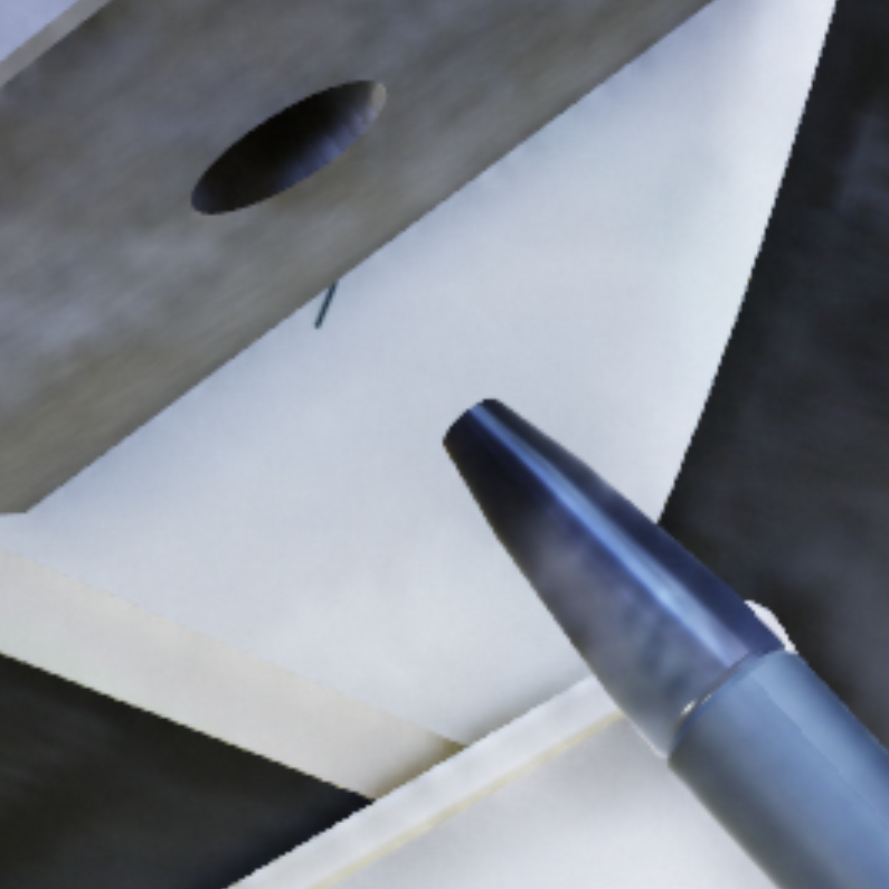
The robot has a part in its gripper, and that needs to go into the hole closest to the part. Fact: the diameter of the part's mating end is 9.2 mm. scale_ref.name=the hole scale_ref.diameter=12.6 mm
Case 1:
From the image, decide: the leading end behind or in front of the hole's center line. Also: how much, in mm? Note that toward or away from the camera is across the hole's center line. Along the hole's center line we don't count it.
2.6 mm in front

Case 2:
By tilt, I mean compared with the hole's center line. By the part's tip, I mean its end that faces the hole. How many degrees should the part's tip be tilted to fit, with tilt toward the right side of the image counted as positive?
7.6°

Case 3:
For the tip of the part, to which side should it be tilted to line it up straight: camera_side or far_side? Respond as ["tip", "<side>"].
["tip", "camera_side"]

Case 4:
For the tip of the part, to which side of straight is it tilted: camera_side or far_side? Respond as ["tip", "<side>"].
["tip", "far_side"]

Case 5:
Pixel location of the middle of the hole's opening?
(290, 148)

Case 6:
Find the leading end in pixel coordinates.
(471, 424)

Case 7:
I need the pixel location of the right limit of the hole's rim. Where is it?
(385, 88)

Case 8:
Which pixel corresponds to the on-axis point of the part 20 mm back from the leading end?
(709, 684)

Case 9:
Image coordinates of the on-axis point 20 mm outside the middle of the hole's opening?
(490, 442)

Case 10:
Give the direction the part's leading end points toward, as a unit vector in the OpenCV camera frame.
[-0.67, -0.71, 0.19]

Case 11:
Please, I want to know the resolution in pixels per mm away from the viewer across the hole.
5.6

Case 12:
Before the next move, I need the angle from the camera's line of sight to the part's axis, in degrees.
68.0

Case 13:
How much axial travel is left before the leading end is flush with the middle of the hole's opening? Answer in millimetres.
19.0 mm

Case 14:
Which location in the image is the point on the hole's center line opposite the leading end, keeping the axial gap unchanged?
(480, 427)

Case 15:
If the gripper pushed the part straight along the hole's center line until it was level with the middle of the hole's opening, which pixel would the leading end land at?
(277, 139)
